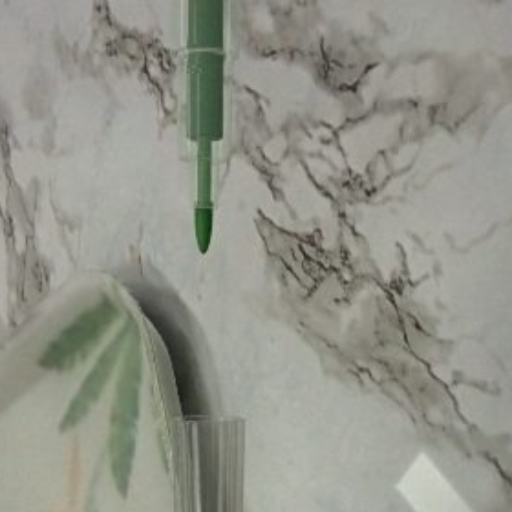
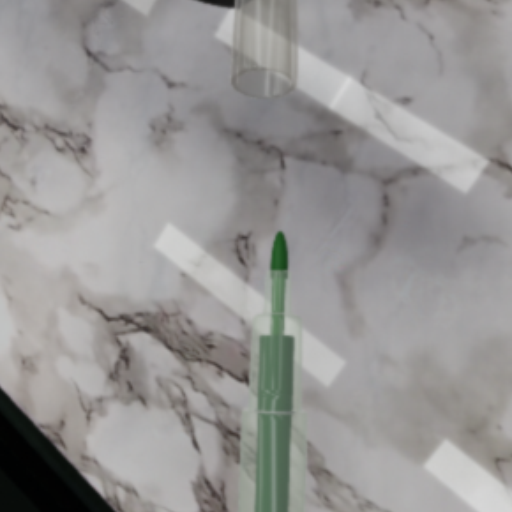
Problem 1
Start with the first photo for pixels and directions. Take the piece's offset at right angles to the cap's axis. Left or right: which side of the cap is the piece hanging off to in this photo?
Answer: left
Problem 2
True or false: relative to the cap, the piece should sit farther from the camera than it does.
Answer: False
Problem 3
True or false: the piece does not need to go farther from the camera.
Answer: True
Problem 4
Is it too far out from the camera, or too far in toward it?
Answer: Too far out from the camera, 3.1 mm.
